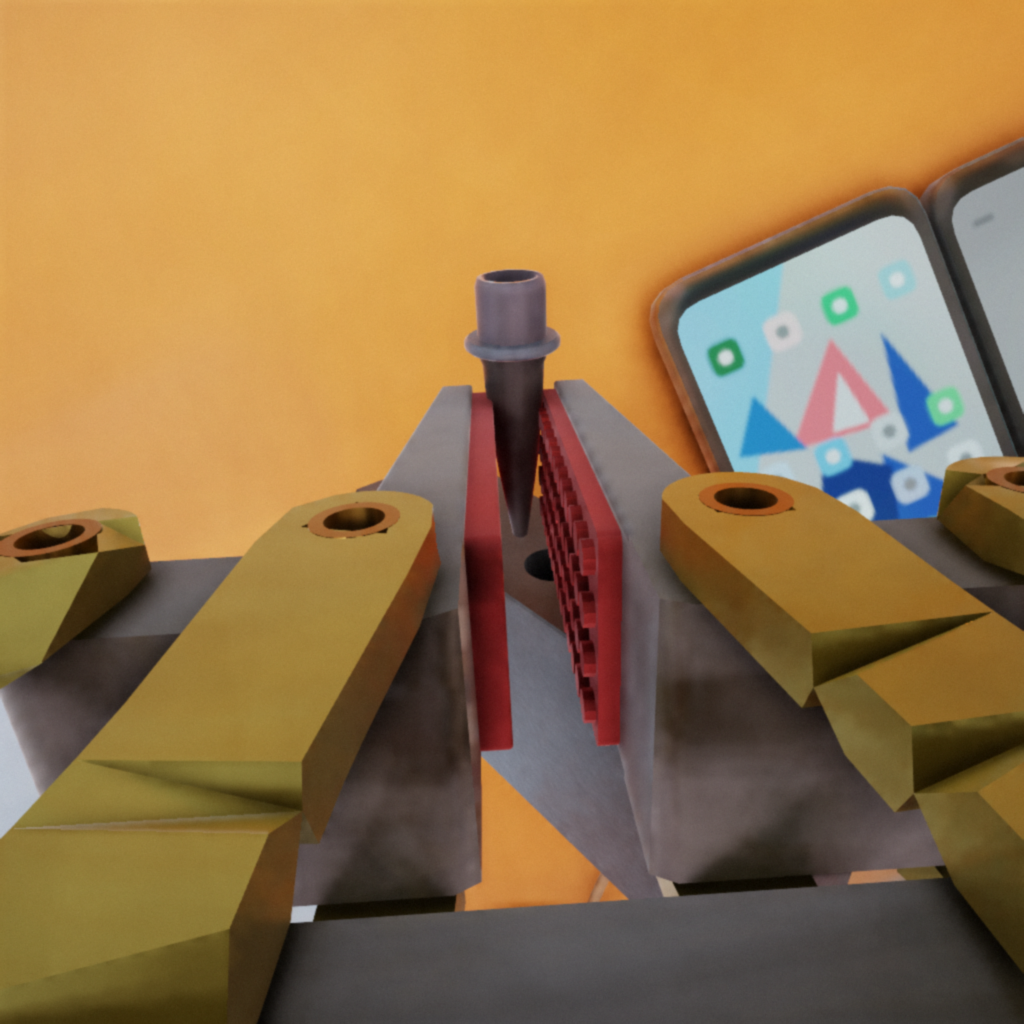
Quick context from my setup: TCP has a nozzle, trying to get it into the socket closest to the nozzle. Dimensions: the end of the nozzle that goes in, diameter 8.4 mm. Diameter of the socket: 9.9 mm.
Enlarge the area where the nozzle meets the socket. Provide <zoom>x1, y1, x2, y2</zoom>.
<zoom>370, 330, 670, 630</zoom>
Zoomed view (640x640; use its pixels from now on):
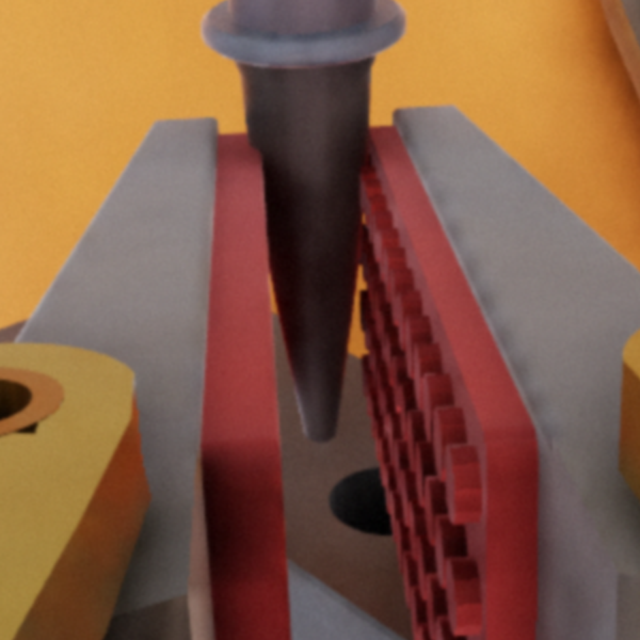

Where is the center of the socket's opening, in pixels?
(388, 500)

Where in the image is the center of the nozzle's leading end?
(320, 437)

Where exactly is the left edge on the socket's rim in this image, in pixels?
(328, 500)

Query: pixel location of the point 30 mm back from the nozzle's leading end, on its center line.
(305, 63)

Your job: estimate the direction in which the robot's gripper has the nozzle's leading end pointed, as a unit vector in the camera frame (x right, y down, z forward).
[0.04, 0.86, 0.51]

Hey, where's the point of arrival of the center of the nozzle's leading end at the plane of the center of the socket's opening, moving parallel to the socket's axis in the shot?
(323, 528)

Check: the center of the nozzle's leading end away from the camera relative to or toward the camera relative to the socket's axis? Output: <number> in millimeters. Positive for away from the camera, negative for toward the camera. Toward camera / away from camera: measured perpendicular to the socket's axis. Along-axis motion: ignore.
-4.0

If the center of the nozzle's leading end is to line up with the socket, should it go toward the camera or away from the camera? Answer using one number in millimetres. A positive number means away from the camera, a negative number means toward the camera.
4.0
